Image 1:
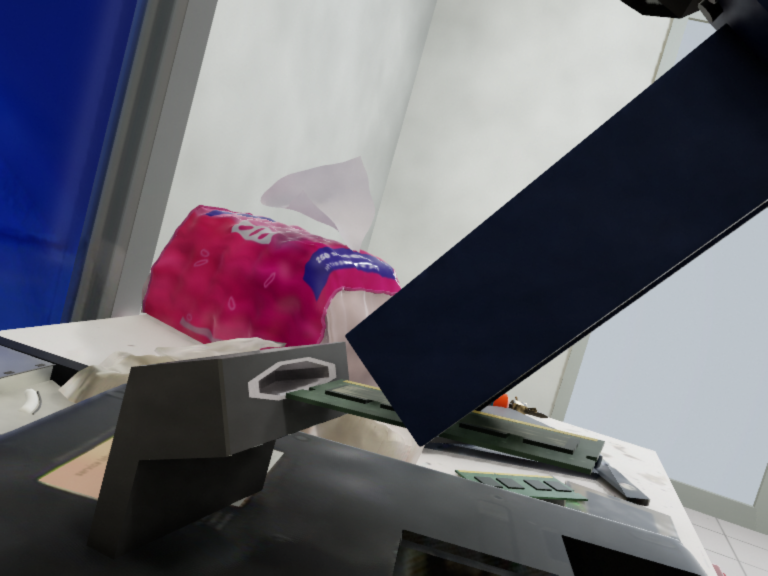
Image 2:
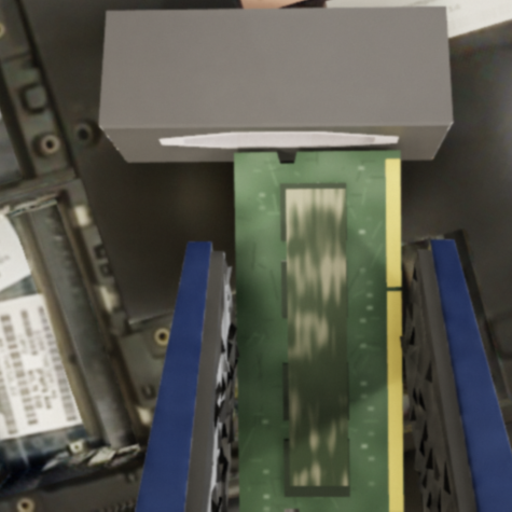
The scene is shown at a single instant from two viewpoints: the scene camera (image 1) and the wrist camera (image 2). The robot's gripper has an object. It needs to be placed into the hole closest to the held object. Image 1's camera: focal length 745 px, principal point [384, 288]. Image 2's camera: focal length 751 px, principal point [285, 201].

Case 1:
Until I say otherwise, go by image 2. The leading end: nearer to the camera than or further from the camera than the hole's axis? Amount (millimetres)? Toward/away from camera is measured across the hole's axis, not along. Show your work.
Image 2: leading end at [316, 151], hole at [278, 140]
Image 1: leading end at [315, 387], hole at [296, 377]
Let g be the gap along the axis, d the offset away from image 2's camera, and s the offset to the right in image 2
s ≈ 6.6 mm
In image 2 it looks 2.0 mm out along the axis: 0.94 g + 0.33 d - 0.01 s = 2.0
In image 1 it looks 2.8 mm across the axis (down is positive): 1.0 d - 0.06 s = 2.8
Solving: g = 1.1 mm, d = 3.2 mm
=> 3.2 mm further

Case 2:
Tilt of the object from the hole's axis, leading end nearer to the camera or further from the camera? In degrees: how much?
16° nearer

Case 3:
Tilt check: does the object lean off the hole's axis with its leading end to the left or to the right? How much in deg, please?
1° left
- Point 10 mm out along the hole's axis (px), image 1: [336, 374]
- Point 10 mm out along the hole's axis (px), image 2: [278, 196]
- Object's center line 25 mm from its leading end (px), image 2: [318, 293]
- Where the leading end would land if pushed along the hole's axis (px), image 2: [316, 145]
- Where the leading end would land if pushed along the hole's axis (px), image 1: [311, 388]

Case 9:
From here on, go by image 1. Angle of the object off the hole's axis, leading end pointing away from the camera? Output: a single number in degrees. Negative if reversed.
-2

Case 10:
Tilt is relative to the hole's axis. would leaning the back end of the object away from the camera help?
no
